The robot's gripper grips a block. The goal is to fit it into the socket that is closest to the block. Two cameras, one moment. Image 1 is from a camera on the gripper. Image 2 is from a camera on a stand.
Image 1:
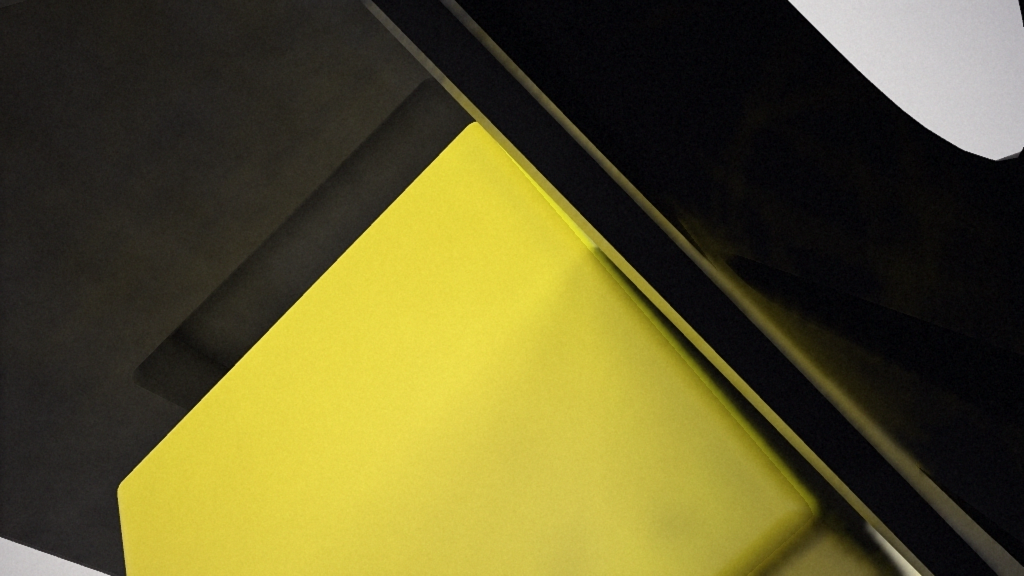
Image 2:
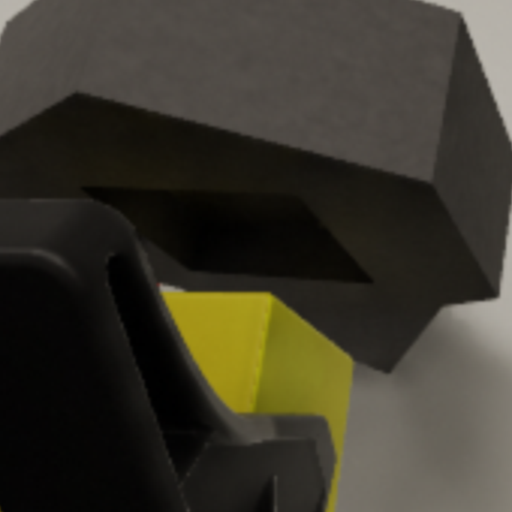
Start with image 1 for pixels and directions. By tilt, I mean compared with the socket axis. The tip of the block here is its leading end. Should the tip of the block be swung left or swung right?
It should be swung right.
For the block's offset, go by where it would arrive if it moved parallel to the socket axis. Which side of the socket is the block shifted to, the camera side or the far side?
The camera side, 8.4 mm.
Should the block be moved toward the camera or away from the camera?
away from the camera
